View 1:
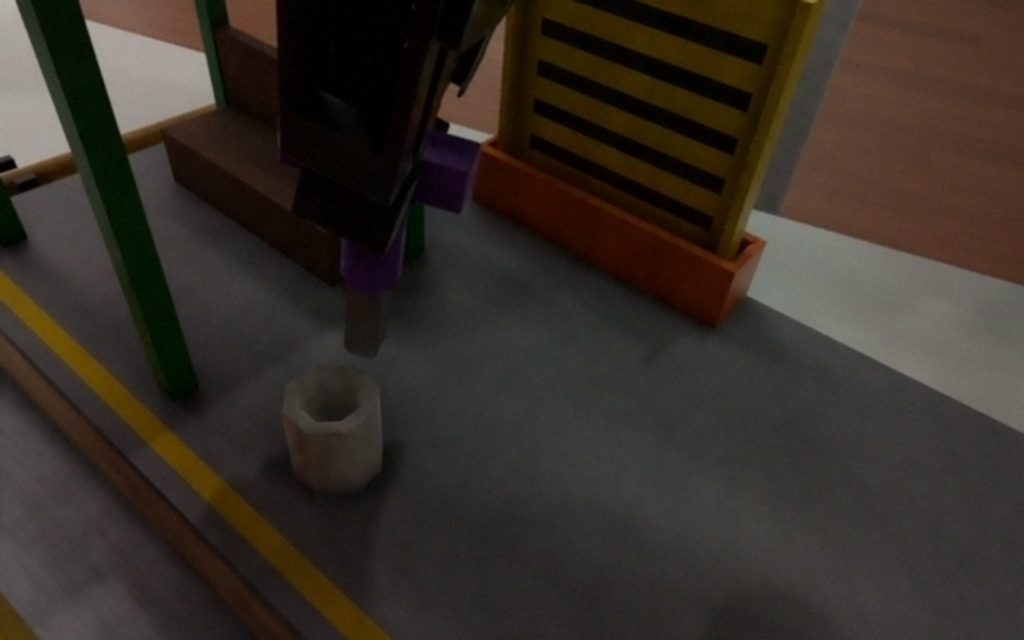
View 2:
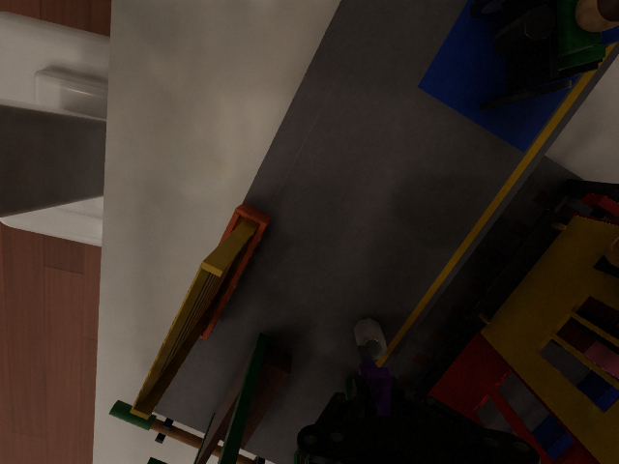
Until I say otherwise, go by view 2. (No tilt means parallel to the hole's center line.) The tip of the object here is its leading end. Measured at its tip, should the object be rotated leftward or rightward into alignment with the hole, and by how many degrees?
Rightward, 3°

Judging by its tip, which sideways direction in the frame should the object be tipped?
Right

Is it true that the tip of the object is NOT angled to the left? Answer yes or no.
no

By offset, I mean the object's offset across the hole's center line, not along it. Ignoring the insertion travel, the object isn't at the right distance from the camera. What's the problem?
It's too close to the camera.

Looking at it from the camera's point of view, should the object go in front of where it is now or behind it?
behind

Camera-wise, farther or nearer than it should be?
Nearer

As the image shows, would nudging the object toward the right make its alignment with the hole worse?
No

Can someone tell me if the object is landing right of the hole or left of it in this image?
It's landing left of it.

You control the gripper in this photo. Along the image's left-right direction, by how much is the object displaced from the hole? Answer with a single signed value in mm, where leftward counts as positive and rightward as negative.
+8.3 mm

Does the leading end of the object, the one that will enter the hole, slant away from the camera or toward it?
away

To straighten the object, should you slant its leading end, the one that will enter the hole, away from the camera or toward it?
toward

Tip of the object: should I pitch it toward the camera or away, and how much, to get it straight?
Toward, 7°
